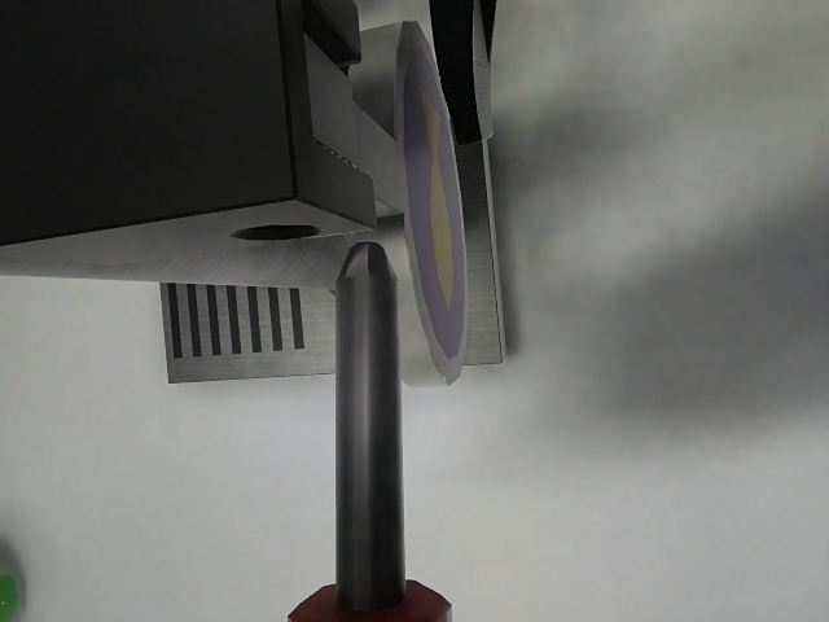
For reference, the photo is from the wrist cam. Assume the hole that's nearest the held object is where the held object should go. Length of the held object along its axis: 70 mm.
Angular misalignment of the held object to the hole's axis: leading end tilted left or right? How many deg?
Right, 5°
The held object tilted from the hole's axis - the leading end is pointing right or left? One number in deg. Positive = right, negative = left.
+5
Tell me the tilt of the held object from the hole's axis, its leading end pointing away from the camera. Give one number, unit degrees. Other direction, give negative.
+9
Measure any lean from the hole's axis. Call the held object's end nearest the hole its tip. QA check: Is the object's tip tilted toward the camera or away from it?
The tip is tilted 9° away from the camera.
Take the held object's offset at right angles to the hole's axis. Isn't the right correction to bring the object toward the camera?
No
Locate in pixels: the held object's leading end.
(367,245)
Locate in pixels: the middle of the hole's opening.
(278,229)
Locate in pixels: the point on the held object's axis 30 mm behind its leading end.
(370,552)
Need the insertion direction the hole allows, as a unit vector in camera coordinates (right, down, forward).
[-0.09, -1.00, 0.00]
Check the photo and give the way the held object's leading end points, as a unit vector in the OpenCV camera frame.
[-0.03, -0.98, 0.17]
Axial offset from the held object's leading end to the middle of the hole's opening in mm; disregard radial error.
2.6 mm
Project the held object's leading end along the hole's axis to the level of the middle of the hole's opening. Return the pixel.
(364,220)
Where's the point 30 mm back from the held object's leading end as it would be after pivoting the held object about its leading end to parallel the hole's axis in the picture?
(393,533)
